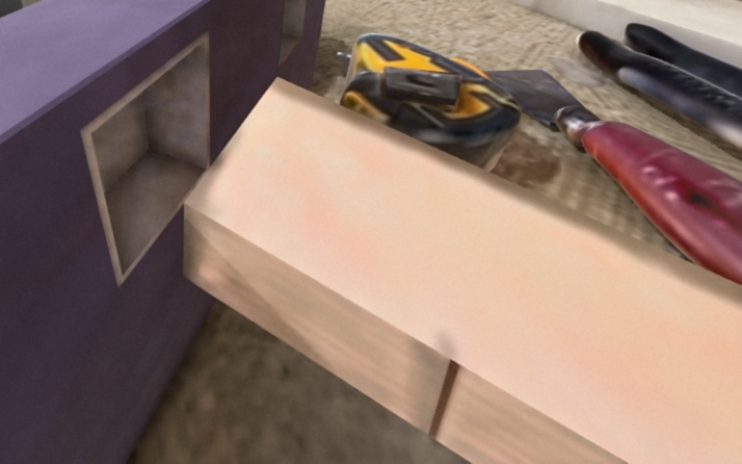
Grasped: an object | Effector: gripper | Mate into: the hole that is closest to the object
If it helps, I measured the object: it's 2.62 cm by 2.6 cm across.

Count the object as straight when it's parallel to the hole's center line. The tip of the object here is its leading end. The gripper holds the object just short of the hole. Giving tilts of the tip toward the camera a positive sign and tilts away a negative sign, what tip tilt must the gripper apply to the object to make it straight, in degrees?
-6.1°
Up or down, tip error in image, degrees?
Up 8.8°
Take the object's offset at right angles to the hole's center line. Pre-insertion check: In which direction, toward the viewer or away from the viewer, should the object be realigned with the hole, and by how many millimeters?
Away from the viewer, 1.7 mm
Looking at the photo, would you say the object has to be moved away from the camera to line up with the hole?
Yes
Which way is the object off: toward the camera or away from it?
Toward the camera, 1.7 mm.
